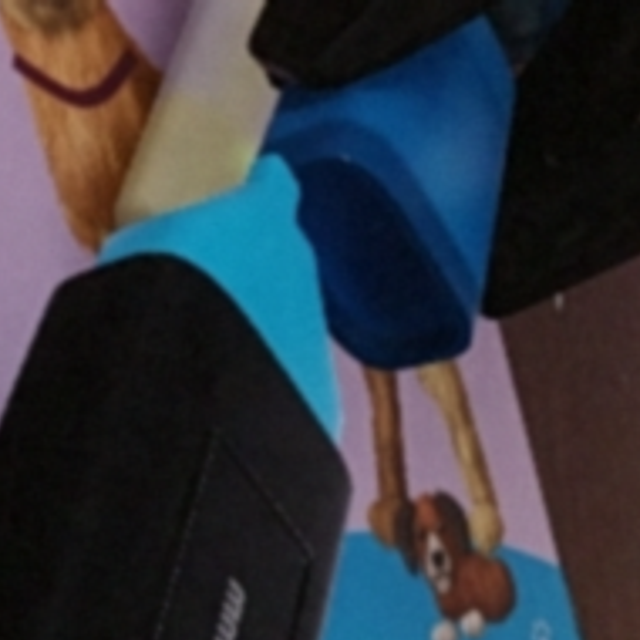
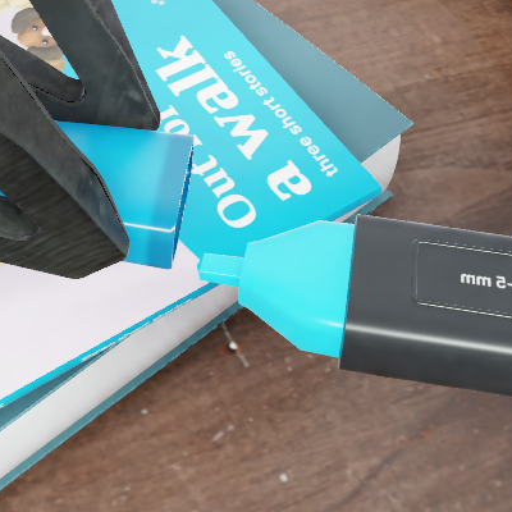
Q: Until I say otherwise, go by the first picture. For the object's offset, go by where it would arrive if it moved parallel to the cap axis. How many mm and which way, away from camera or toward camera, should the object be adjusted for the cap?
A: 14 mm away from the camera.
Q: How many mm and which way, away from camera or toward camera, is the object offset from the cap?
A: 14 mm toward the camera.
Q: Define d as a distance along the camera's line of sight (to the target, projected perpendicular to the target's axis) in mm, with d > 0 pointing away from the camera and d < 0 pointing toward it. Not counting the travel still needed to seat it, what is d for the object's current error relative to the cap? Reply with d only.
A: -14
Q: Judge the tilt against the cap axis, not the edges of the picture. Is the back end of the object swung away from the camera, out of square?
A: No
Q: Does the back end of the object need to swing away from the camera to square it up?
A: Yes
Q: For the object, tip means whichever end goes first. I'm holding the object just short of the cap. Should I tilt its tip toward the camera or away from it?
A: Toward the camera.
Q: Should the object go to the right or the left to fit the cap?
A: It should go to the right.
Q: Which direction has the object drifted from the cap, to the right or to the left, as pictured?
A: It has drifted to the left.
